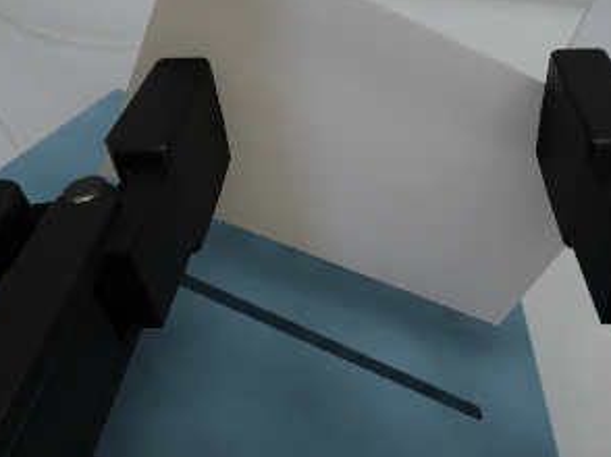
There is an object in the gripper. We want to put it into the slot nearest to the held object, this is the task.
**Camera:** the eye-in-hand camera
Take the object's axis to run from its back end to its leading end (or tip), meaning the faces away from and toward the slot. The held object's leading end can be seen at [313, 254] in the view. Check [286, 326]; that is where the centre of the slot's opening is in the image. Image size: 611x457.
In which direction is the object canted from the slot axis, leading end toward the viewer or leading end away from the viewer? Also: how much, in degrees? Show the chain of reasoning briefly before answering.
If it were straight, the object would be seen about 52° from end-on
It's seen about 49° from end-on
Its back end leans 52 - 49 = 3° toward the viewer, so its leading end points away from the viewer
Final answer: away, 3 deg

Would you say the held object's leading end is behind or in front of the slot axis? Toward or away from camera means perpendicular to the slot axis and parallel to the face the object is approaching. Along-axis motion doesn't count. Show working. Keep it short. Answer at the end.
Leading end at [313, 254], slot at [286, 326]
Gap along the axis ≈ 10.6 mm
Pushed straight in, it lands at [288, 296]
Its miss has a component of 26.0 px away from the viewer
Scale that way ≈ 4.31 px/mm
Offset = 26.0 / 4.31 = 6.0 mm
Final answer: behind

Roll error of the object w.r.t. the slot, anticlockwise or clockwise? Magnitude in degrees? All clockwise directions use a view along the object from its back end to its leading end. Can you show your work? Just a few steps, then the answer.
Across its leading end, its midline runs from [103, 173] to [495, 324]
Matched to the slot, that would run from [113, 162] to [498, 338]
So it's rolled about 5° anticlockwise
Final answer: anticlockwise, 5 deg
